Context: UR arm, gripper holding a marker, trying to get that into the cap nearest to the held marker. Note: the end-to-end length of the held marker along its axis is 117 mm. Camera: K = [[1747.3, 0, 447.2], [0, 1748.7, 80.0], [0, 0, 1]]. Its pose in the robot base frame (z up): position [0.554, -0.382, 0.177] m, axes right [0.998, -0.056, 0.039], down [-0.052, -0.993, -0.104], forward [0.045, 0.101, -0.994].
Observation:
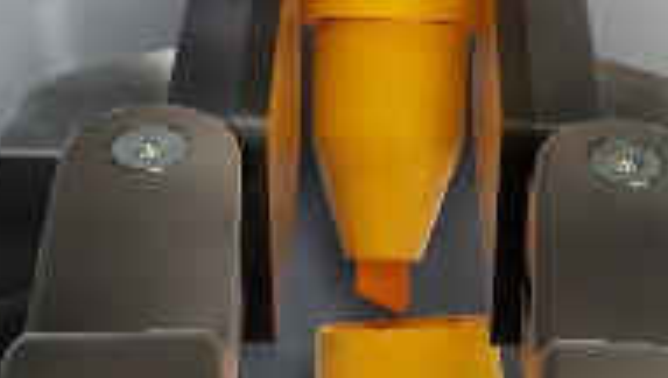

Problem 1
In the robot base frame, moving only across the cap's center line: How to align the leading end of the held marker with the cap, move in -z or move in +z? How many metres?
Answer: Can't tell exactly from this view: somewhere between 0.0140 m -z and 0.0070 m +z. I'd look again from closer, or from another side.
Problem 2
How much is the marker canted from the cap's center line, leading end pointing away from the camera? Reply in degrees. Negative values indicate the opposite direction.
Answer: 2
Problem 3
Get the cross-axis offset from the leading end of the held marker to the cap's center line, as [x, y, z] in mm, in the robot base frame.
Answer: [1.6, -0.1, 2.8]
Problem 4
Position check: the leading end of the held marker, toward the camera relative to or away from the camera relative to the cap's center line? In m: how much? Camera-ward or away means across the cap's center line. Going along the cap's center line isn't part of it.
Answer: Unclear from this view: probably between 0.0010 m toward and 0.0200 m away. I'd look again from closer, or from another side.
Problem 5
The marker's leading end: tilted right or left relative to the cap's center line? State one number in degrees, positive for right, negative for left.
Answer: -5
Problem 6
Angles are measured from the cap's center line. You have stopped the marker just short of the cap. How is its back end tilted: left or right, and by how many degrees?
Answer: Right, 5°
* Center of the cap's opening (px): x=406, y=323
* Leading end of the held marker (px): x=387, y=314
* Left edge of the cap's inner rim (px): x=329, y=328
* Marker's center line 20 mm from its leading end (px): x=394, y=93
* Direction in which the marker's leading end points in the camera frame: [-0.03, 1.00, -0.05]
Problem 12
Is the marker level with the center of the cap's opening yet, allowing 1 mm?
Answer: Yes
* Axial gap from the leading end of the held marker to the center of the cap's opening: 0.0007 m
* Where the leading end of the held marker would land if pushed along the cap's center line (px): x=387, y=322
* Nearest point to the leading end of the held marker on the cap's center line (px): x=405, y=315
